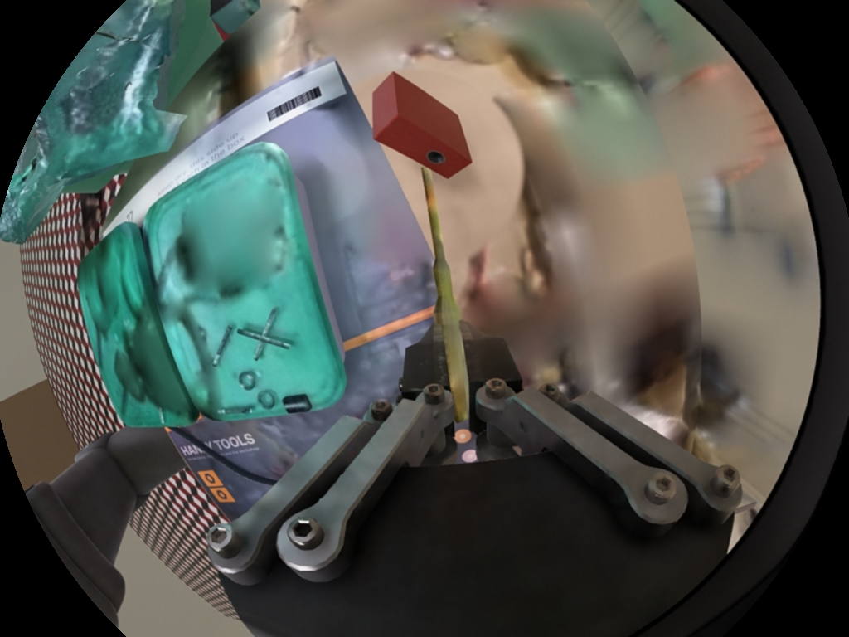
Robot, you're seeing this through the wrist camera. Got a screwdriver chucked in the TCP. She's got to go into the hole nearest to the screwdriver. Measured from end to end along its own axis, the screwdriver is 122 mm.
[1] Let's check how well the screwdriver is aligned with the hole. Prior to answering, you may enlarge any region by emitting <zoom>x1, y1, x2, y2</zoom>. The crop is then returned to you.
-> <zoom>370, 120, 480, 230</zoom>
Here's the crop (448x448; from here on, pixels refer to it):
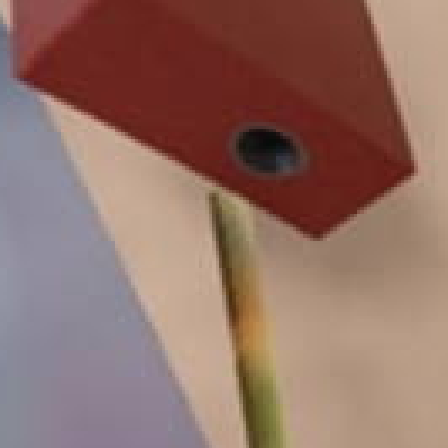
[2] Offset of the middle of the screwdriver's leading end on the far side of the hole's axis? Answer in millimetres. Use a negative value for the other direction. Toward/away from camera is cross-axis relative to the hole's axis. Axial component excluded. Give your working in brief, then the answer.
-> Leading end at x=227, y=198, hole at x=267, y=152
Gap along the axis ≈ 11.5 mm
Pushed straight in, it lands at x=217, y=135
Its miss has a component of 25.5 px nearer to the camera
Scale that way ≈ 5.38 px/mm
Offset = 25.5 / 5.38 = 4.7 mm
Answer: -4.7
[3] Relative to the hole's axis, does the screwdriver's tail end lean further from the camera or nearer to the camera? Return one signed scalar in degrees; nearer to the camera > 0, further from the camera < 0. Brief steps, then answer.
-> Leading end at x=227, y=198
30 mm back along its center line: x=262, y=427
If it were straight, that would be at x=259, y=397
The difference has a component of 38.6 px further from the camera
At about 4.84 px/mm, that's 38.6 / 4.84 = 8.0 mm
Its tail end leans asin(8.0 / 30) = 15° that way, so its leading end points nearer to the camera
Answer: -15
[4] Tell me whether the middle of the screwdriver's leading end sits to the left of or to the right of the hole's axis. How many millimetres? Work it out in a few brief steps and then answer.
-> Leading end at x=227, y=198, hole at x=267, y=152
Gap along the axis ≈ 11.5 mm
Pushed straight in, it lands at x=217, y=135
Its miss has a component of 46.5 px to the left
Scale that way ≈ 7.85 px/mm
Offset = 46.5 / 7.85 = 5.9 mm
Answer: left, 5.9 mm
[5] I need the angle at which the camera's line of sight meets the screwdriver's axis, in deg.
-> 62 degrees
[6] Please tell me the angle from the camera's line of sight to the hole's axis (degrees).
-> 45 degrees
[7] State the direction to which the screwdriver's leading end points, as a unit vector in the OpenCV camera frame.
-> [-0.13, -0.99, -0.01]
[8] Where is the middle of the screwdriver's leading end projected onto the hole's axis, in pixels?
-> x=280, y=215
